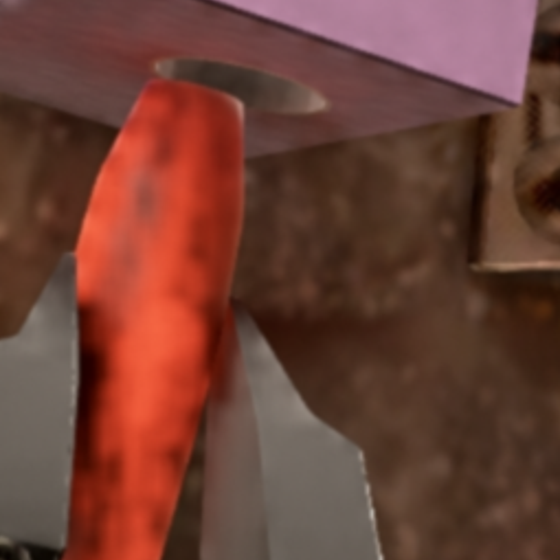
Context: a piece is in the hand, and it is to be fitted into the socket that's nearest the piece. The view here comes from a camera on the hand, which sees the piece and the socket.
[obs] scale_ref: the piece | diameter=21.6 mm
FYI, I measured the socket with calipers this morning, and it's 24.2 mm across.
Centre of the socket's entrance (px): (239, 86)
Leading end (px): (194, 94)
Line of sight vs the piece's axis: 78°
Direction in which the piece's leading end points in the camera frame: [0.24, -0.92, 0.30]
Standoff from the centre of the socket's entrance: 2.8 mm
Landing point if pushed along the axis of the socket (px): (199, 75)

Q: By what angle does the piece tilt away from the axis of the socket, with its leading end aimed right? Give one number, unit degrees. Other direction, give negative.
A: 0

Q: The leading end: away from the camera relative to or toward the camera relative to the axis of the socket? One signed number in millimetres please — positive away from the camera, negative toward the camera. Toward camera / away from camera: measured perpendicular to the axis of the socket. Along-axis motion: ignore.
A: -0.9

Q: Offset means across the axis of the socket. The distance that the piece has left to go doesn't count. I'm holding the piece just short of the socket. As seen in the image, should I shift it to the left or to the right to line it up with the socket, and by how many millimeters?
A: To the right, 5.8 mm

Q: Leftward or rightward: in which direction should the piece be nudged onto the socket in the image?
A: Rightward
